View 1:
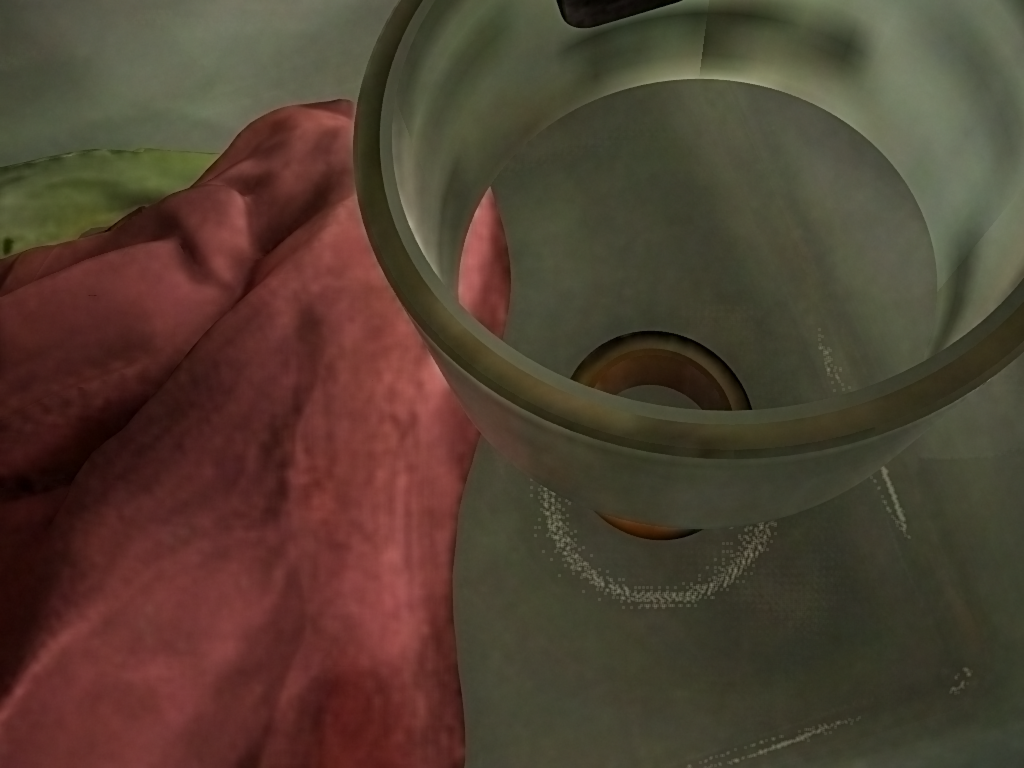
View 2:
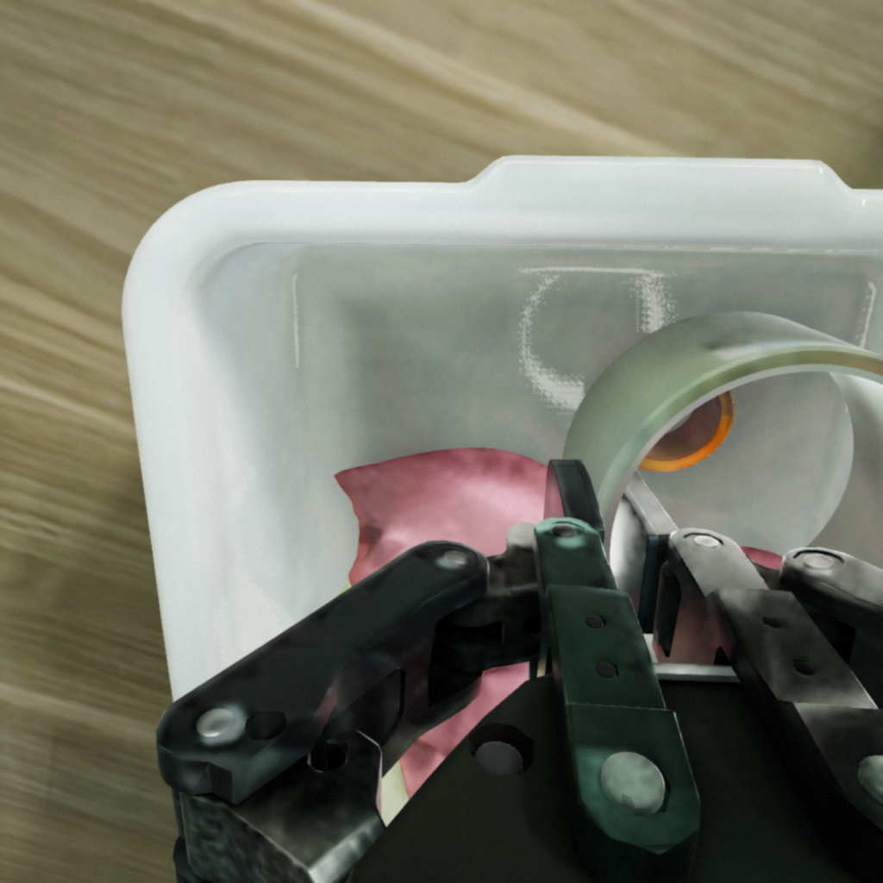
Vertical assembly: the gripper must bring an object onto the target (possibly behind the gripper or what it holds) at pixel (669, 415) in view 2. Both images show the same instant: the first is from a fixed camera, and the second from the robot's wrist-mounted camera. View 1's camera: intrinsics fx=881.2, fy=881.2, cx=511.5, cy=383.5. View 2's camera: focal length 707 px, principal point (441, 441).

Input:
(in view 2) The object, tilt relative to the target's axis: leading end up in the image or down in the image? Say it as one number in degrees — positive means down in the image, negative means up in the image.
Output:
+1
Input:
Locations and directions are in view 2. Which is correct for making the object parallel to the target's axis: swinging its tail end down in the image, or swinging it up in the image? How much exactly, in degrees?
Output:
down, 1°
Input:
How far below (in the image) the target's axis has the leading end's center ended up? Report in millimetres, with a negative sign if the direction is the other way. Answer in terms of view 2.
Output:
-5.8
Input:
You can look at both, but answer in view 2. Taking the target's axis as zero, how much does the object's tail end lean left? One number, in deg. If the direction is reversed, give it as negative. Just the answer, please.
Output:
0
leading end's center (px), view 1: (689, 271)
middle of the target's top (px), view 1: (657, 423)
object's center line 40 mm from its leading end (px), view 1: (714, 127)
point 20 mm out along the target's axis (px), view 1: (660, 398)
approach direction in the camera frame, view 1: [0.13, 0.31, 0.94]
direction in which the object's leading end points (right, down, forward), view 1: [0.12, 0.32, 0.94]
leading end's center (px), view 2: (714, 468)
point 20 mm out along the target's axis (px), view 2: (685, 433)
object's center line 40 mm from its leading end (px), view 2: (773, 533)
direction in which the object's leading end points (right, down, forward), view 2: [0.03, -0.33, 0.94]
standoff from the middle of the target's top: 65.5 mm
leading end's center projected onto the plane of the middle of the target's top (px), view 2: (653, 400)
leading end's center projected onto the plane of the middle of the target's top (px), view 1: (672, 391)
